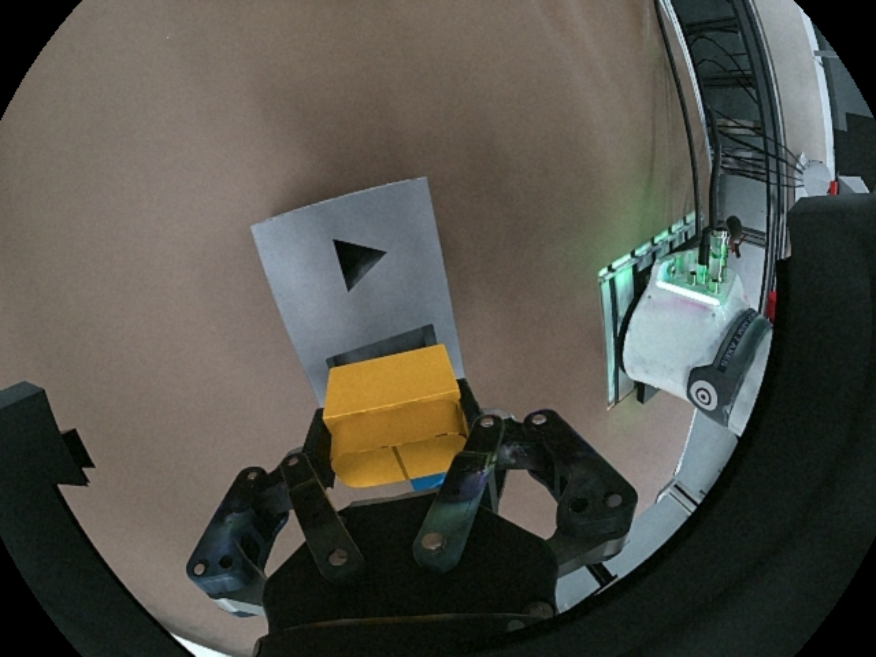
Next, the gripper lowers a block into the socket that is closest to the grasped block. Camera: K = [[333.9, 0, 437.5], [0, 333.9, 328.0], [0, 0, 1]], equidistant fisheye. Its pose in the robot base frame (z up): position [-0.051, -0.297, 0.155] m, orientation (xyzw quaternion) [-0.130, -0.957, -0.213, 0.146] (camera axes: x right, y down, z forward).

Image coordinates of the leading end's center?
(392, 378)
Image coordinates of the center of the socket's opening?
(387, 365)
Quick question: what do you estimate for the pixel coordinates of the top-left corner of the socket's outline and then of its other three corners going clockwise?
(324, 359), (432, 323), (443, 370), (344, 405)
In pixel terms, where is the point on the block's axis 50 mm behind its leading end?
(399, 451)
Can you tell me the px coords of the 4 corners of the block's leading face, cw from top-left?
(329, 368), (443, 343), (451, 387), (347, 409)
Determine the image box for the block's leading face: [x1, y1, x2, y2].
[329, 343, 451, 409]
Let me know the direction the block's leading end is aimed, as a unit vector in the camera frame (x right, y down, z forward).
[-0.16, -0.52, 0.84]
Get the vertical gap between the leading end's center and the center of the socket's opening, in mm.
15.8 mm
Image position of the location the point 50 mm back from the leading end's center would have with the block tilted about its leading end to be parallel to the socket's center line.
(419, 436)
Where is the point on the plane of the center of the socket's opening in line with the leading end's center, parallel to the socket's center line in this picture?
(386, 365)
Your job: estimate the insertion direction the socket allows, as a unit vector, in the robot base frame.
[0.00, 0.00, -1.00]
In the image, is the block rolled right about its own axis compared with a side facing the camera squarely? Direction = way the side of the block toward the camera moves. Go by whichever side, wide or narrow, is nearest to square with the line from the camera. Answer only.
No
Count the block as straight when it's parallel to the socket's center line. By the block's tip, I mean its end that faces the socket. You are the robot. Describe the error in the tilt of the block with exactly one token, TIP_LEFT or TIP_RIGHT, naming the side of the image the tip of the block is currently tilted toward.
TIP_RIGHT
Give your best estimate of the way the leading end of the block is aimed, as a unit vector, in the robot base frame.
[-0.20, -0.11, -0.97]
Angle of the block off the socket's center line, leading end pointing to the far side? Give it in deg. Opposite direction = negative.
-6
